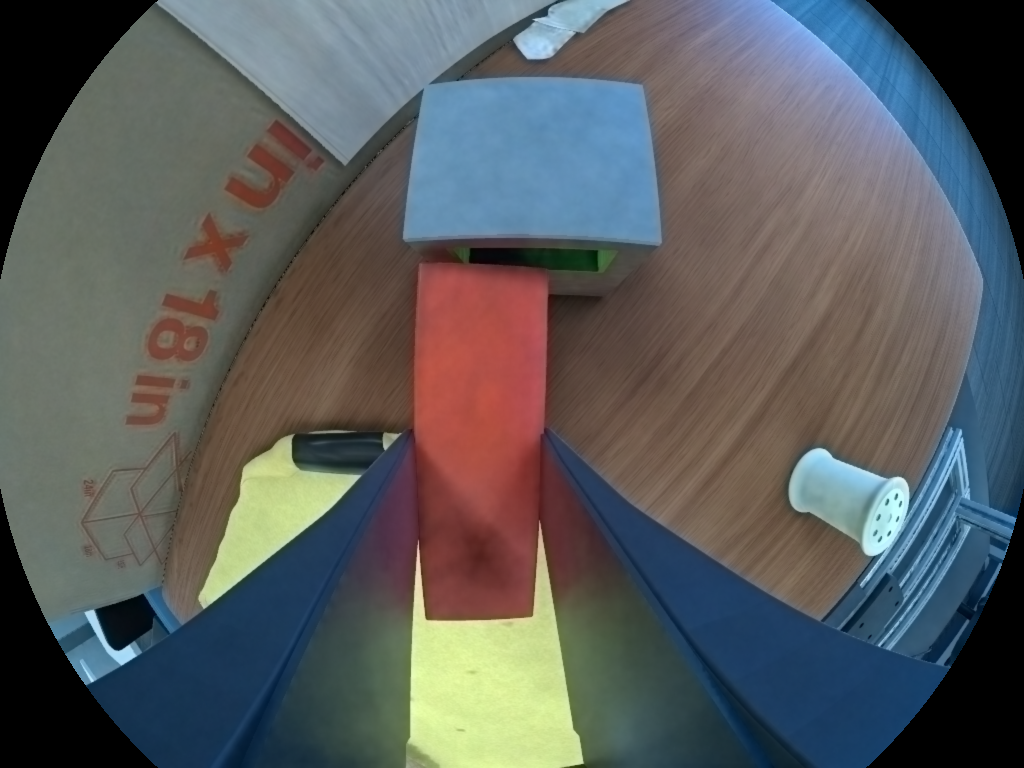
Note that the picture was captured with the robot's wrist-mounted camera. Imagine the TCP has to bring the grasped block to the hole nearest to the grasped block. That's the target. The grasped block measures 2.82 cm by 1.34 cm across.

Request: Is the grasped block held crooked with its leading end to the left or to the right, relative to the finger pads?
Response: Right
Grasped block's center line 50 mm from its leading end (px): [477, 483]
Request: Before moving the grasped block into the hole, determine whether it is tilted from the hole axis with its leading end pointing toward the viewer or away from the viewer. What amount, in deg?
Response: Away, 1°
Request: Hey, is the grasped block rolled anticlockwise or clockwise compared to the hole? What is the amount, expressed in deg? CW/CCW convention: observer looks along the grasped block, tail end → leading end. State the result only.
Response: Clockwise, 13°
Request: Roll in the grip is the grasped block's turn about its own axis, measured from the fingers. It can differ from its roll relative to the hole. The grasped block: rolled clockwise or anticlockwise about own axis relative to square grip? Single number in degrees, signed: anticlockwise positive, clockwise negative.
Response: -2
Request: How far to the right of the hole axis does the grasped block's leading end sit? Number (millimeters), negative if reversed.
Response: -11.4
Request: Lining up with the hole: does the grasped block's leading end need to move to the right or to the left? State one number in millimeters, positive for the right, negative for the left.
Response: 11.4
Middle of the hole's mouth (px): [532, 259]
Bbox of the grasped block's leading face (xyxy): [418, 261, 549, 280]
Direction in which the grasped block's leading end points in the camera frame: [0.03, -1.00, -0.06]
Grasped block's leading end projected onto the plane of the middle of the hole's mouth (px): [483, 259]
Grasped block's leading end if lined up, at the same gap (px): [532, 271]
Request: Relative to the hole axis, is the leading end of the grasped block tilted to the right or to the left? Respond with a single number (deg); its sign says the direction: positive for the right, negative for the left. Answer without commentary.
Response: 0
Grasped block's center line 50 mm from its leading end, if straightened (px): [478, 483]
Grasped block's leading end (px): [482, 271]
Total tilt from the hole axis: 1°
